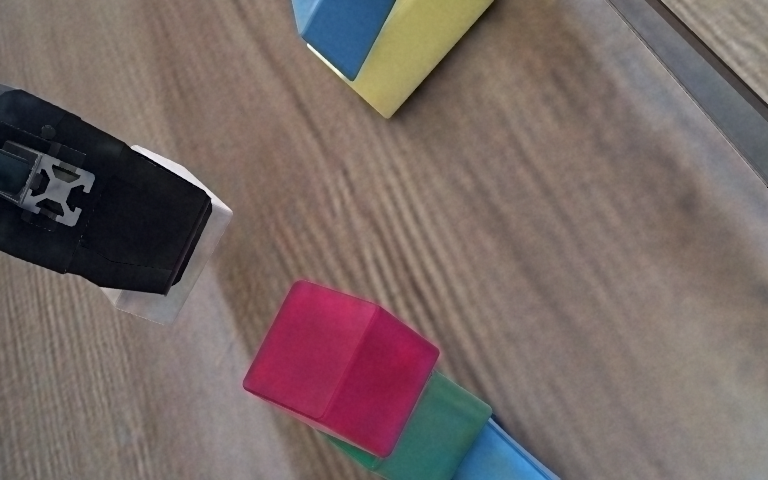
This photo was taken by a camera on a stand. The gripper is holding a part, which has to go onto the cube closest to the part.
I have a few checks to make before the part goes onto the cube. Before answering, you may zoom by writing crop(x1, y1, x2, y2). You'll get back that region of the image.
crop(90, 10, 560, 480)
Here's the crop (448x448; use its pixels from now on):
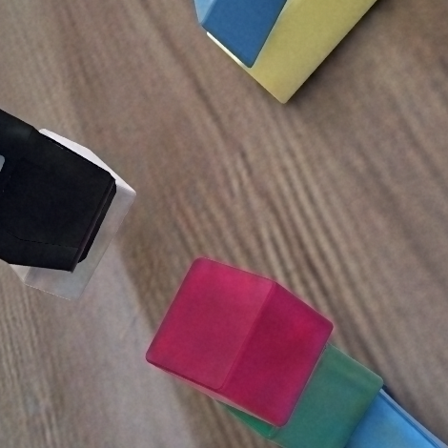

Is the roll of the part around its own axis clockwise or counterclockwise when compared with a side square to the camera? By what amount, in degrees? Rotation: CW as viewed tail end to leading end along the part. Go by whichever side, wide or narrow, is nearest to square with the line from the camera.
clockwise, 13°

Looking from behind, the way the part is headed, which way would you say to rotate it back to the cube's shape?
Counterclockwise.

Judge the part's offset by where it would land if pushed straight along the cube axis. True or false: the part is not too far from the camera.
False

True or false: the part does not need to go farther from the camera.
True

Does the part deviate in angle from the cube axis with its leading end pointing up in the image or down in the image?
up

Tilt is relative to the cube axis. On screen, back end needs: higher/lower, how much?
Higher, 9°

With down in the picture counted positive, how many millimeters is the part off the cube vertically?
-4.9 mm

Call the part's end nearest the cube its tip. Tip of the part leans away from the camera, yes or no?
No
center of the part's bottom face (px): (84, 223)
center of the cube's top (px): (205, 320)
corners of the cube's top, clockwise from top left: (194, 252), (274, 280), (218, 395), (140, 358)
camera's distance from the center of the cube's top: 28.4 cm

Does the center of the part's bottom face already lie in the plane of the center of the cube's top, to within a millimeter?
no
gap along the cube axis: 34.4 mm
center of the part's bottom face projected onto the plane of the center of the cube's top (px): (176, 279)
